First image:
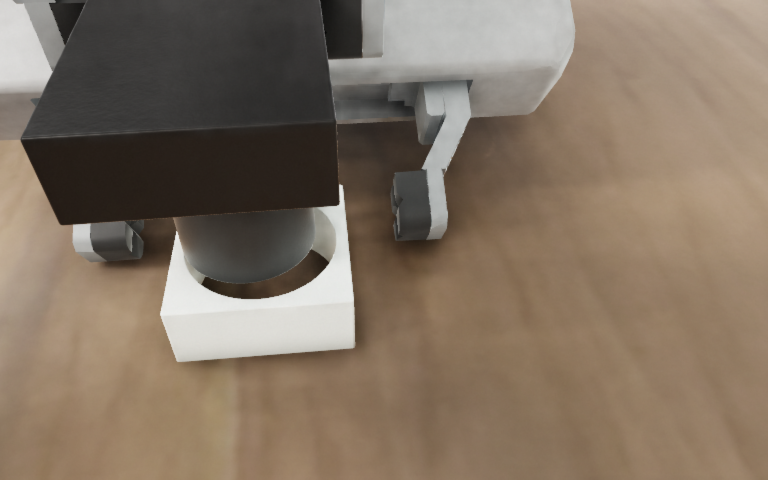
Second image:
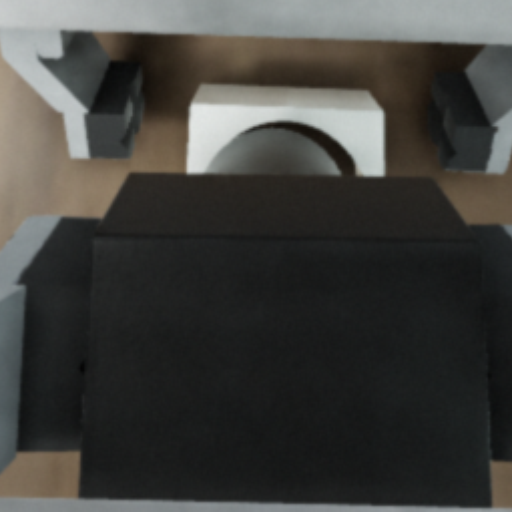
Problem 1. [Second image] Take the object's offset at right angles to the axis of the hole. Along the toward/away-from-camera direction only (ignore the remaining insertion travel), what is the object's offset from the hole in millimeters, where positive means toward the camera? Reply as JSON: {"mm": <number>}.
{"mm": 1.8}

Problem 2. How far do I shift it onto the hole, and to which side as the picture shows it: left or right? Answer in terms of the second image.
2.8 mm to the right

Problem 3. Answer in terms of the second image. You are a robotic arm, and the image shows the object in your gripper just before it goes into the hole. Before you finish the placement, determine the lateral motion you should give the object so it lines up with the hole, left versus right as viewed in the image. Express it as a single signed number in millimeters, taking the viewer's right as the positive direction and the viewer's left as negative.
+2.8 mm

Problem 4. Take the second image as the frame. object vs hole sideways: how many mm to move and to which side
2.8 mm, right
